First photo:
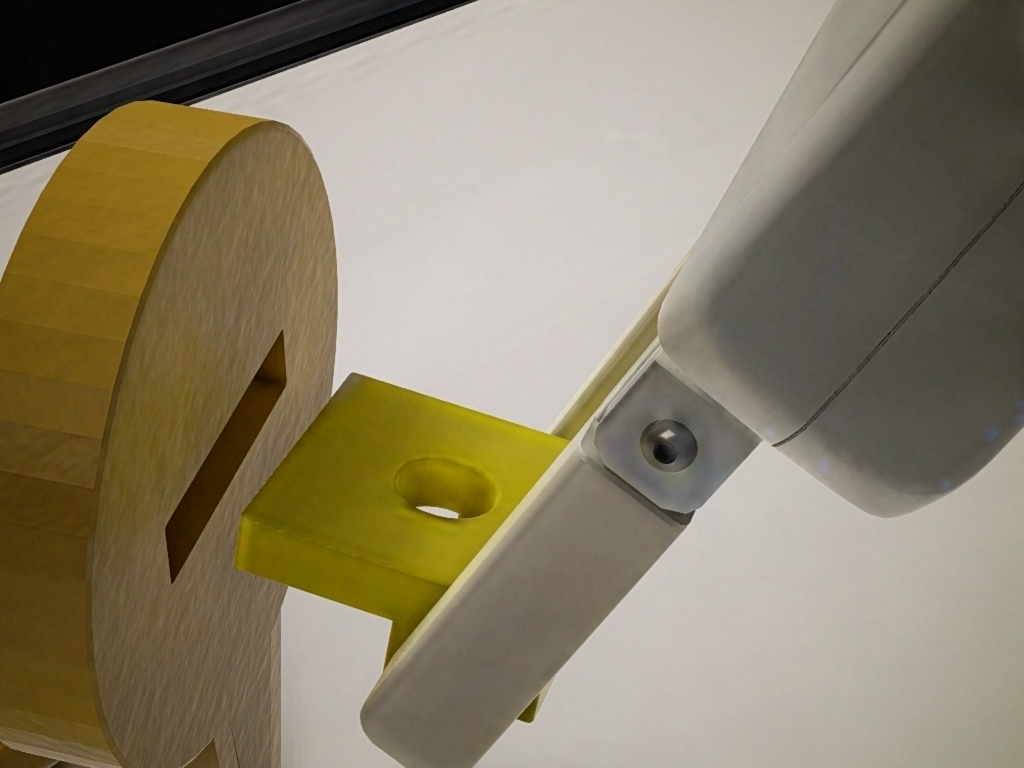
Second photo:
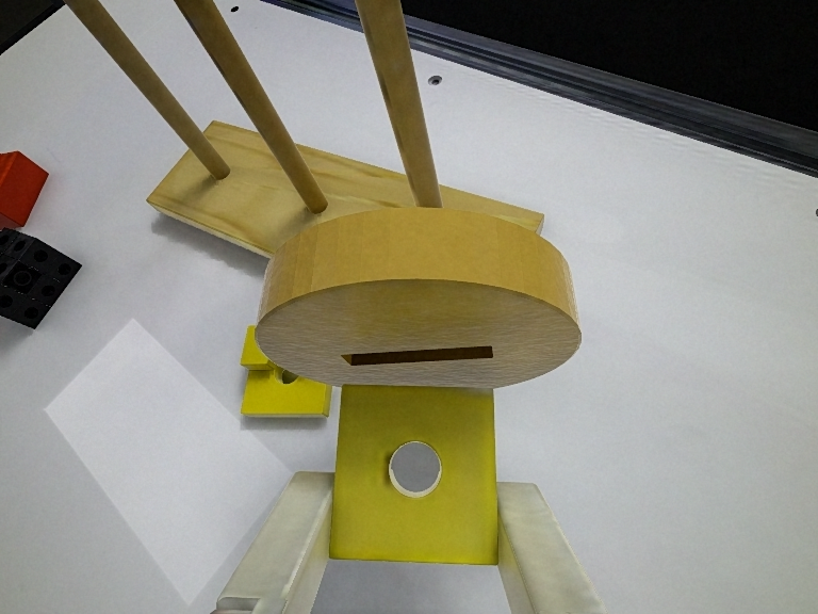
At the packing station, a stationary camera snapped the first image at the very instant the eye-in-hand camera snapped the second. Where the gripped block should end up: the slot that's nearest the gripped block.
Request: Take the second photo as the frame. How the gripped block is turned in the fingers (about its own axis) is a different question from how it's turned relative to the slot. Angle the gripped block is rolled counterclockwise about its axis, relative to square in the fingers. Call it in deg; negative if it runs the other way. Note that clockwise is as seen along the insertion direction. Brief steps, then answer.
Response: Across its leading end, its midline runs from [343, 386] to [491, 389]
Square in the fingers, that would run from [343, 385] to [491, 390]
So it's rolled about 1° counterclockwise
Answer: 1
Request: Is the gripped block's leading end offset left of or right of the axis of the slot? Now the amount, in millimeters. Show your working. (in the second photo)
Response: Leading end at [417, 388], slot at [416, 356]
Gap along the axis ≈ 11.1 mm
Pushed straight in, it lands at [417, 356]
Its miss has a component of 0.6 px right
Scale that way ≈ 2.88 px/mm
Offset = 0.6 / 2.88 = 0.2 mm
Answer: Right, 0.2 mm
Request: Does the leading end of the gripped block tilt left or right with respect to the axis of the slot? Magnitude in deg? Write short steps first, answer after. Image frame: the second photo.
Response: Leading end at [417, 388]
50 mm back along its center line: [413, 555]
If it were straight, that would be at [416, 558]
The difference has a component of 3.0 px left
At about 3.4 px/mm, that's 3.0 / 3.4 = 0.9 mm
Its back end leans asin(0.9 / 50) = 1° that way, so its leading end points right
Answer: Right, 1 degree
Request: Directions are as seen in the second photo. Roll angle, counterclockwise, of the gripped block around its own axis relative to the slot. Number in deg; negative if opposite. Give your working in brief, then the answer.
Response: Across its leading end, its midline runs from [343, 386] to [491, 389]
Matched to the slot, that would run from [347, 388] to [492, 387]
So it's rolled about 11° clockwise
Answer: -11
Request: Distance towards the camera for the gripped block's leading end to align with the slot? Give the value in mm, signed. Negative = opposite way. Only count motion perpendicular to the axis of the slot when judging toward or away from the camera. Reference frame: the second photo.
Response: 0.1
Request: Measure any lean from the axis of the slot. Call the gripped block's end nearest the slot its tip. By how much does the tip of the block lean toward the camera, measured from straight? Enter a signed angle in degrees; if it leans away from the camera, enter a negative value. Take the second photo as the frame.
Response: 7°
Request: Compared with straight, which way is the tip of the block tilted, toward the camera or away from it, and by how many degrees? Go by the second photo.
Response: Toward the camera, 7°
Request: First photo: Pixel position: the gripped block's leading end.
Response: [294, 464]
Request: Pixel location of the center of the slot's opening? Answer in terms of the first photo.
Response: [229, 451]
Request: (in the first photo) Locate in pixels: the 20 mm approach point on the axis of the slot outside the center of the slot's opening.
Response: [346, 474]
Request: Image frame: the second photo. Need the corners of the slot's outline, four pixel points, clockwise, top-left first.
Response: [339, 354], [491, 345], [493, 357], [351, 365]
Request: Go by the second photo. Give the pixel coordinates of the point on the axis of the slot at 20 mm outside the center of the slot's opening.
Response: [416, 414]
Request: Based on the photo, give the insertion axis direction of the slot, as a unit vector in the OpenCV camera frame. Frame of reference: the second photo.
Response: [0.01, -0.90, 0.43]
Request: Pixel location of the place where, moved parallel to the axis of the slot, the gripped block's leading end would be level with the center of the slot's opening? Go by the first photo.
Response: [230, 451]
